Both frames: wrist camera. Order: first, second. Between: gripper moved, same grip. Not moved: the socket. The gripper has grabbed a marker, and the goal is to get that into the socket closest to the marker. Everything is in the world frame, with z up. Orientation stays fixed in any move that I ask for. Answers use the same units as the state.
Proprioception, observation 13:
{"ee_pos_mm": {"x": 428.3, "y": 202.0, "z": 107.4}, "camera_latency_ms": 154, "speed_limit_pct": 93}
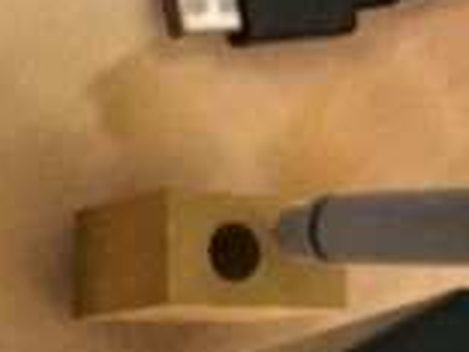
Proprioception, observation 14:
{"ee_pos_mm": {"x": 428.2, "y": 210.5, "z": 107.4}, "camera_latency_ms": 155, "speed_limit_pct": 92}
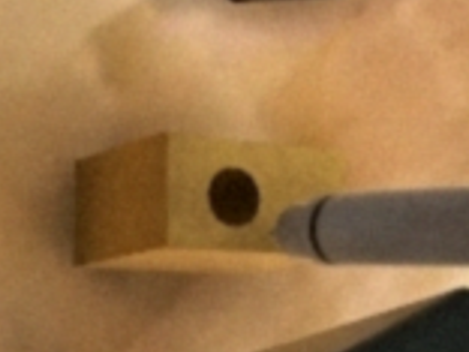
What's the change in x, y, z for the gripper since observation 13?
{"x": -0.1, "y": 8.5, "z": 0.0}
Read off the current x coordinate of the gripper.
428.2 mm
